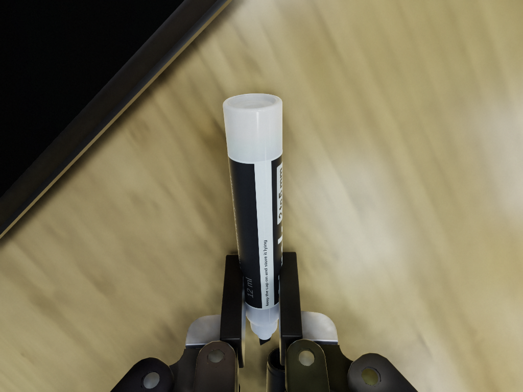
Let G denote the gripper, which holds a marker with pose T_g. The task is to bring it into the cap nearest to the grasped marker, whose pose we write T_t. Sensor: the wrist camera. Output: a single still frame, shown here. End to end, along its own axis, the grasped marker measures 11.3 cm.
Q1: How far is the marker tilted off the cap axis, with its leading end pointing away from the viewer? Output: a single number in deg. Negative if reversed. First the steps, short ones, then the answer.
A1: If it were straight, the marker would be seen about 47° from end-on
It's seen about 36° from end-on
Its back end leans 47 - 36 = 11° toward the viewer, so its leading end points away from the viewer
Answer: 11
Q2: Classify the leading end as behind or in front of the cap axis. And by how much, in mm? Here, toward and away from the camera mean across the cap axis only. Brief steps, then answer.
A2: Leading end at [263, 343], cap at [284, 358]
Gap along the axis ≈ 4.7 mm
Pushed straight in, it lands at [263, 351]
Its miss has a component of 8.1 px away from the viewer
Scale that way ≈ 1.66 px/mm
Offset = 8.1 / 1.66 = 4.9 mm
Answer: Behind, 4.9 mm
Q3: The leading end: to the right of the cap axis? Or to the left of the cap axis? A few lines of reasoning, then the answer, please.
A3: Leading end at [263, 343], cap at [284, 358]
Gap along the axis ≈ 4.7 mm
Pushed straight in, it lands at [263, 351]
Its miss has a component of 20.1 px to the left
Scale that way ≈ 2.16 px/mm
Offset = 20.1 / 2.16 = 9.3 mm
Answer: Left
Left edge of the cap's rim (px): [269, 359]
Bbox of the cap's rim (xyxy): [269, 347, 298, 370]
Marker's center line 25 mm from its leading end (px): [261, 306]
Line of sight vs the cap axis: 45°
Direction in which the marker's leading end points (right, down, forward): [0.04, 0.86, 0.51]
